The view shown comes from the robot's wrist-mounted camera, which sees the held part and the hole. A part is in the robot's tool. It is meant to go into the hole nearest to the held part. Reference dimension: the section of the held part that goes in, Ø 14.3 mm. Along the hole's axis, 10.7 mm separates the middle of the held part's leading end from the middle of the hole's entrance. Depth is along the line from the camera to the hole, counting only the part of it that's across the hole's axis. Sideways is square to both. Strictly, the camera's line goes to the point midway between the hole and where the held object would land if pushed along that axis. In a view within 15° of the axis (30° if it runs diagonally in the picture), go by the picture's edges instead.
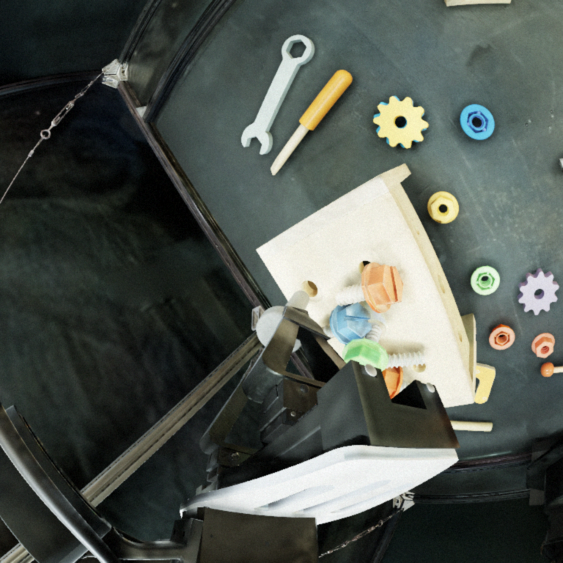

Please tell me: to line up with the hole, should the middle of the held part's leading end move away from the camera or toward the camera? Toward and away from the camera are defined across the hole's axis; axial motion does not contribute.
toward
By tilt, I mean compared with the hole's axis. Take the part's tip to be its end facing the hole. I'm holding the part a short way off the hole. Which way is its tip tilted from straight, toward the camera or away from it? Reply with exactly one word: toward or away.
away
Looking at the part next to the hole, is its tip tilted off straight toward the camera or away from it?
Its tip is tilted off away from the camera.
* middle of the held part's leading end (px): (301, 298)
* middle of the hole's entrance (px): (309, 288)
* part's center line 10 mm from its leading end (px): (297, 303)
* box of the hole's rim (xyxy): [301, 280, 317, 296]
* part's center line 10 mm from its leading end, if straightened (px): (295, 304)
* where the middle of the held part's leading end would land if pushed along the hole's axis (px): (307, 291)
